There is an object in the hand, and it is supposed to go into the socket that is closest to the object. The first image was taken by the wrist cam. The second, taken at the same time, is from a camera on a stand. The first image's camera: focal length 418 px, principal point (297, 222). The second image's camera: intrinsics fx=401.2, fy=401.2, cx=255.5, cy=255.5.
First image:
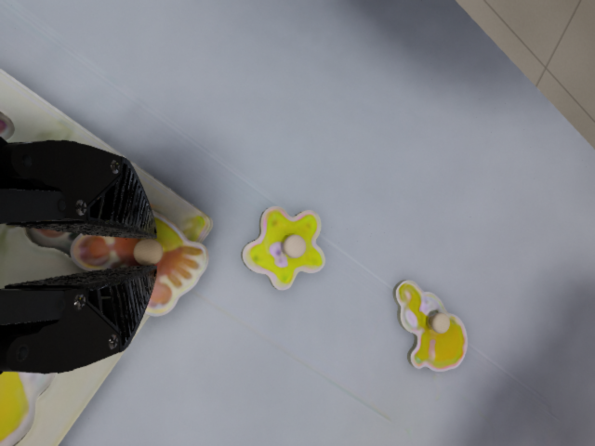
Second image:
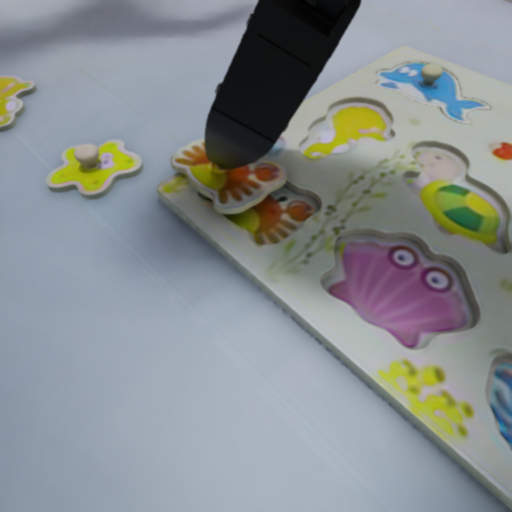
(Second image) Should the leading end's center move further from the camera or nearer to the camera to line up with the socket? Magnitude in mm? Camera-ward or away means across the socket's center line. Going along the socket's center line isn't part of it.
18 mm nearer
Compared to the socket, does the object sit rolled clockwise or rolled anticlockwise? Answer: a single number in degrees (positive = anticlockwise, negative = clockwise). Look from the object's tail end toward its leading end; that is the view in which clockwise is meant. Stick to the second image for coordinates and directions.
-2
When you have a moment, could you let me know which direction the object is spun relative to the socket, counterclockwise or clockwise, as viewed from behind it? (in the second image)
Clockwise
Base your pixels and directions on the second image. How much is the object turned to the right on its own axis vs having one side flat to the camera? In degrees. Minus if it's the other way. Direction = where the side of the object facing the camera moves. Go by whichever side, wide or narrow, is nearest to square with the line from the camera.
+32
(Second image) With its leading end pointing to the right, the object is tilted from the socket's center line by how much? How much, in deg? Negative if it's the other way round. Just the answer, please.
0
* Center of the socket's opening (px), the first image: (100, 228)
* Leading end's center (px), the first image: (142, 254)
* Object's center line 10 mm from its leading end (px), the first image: (143, 254)
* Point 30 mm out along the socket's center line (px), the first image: (95, 225)
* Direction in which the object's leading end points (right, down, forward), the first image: [-0.36, 0.05, 0.93]
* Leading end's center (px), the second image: (228, 170)
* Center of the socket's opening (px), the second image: (258, 195)
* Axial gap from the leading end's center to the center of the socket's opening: 3 mm
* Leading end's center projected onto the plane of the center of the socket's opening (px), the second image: (228, 174)
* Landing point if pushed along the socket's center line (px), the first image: (142, 254)
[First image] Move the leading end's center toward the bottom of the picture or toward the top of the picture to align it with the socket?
Up
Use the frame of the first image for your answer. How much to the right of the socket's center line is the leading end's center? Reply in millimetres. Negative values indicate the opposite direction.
+20
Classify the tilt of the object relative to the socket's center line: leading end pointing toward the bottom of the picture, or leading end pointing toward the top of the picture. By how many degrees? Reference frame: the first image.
0°
